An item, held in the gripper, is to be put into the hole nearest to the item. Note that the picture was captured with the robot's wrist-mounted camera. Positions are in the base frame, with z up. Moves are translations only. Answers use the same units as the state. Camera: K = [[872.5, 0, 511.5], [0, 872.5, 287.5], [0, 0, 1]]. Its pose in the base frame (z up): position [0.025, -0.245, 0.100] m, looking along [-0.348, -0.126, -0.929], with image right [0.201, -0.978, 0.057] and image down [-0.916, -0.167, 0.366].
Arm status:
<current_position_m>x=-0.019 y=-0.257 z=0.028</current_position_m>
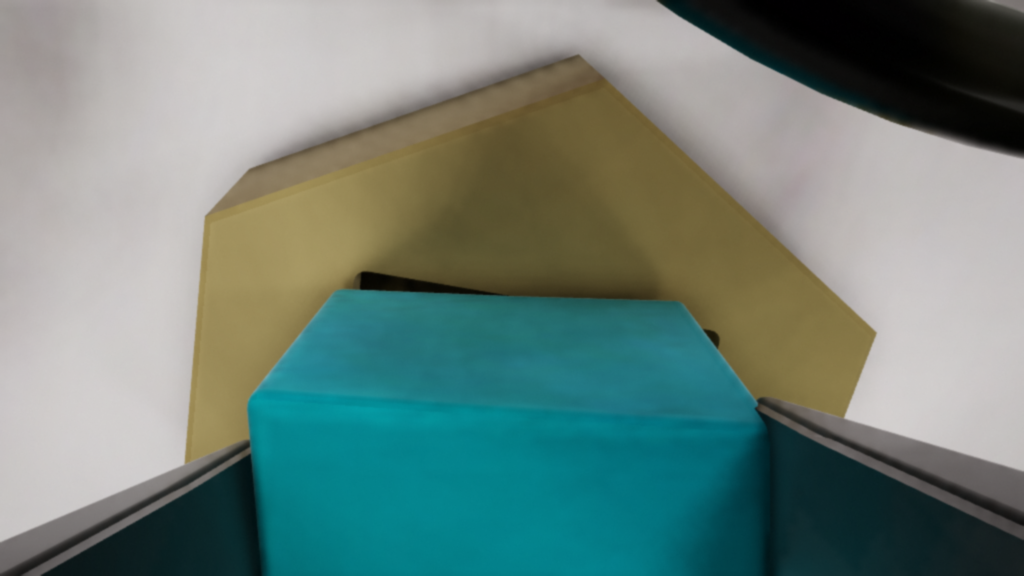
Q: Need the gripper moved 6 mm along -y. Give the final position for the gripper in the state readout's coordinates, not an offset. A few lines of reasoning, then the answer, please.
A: Now at x=-0.019 y=-0.257 z=0.028
Move by x=0.000 y=-0.006 z=0.000
x: -0.019 + 0.000 = -0.019
y: -0.257 - 0.006 = -0.263
z: 0.028 + 0.000 = 0.028
Final answer: x=-0.019 y=-0.263 z=0.028

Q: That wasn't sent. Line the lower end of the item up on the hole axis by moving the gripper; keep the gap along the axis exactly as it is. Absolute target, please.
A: x=-0.023 y=-0.259 z=0.028
